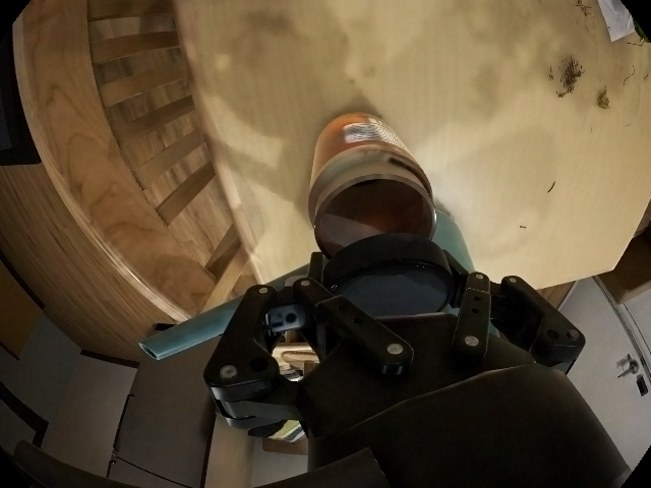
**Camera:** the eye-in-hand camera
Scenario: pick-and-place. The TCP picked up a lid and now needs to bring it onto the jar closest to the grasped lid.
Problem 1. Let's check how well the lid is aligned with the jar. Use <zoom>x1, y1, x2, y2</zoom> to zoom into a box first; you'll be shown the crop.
<zoom>240, 100, 470, 330</zoom>
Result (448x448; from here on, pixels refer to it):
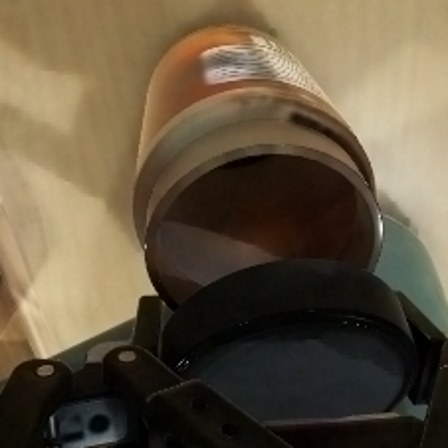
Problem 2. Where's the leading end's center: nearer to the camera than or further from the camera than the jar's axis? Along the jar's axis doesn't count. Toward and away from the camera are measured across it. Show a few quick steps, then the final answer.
Leading end at (283, 350), jar at (266, 255)
Gap along the axis ≈ 8.3 mm
Pushed straight on, it lands at (279, 330)
Its miss has a component of 75.9 px further from the camera
Scale that way ≈ 2.54 px/mm
Offset = 75.9 / 2.54 = 29.9 mm
Final answer: further
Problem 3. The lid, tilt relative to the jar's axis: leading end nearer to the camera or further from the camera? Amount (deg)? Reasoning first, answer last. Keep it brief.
Leading end at (283, 350)
10 mm back along its center line: (288, 377)
If it were straight, that would be at (288, 375)
The difference has a component of 1.9 px further from the camera
At about 2.15 px/mm, that's 1.9 / 2.15 = 0.9 mm
Its back end leans asin(0.9 / 10) = 5° that way, so its leading end points nearer to the camera
Final answer: nearer, 5°
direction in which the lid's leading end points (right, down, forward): [0.00, -0.70, 0.71]
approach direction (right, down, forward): [0.02, -0.64, 0.77]
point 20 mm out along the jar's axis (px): (278, 305)
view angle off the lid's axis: 54°
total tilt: 5°
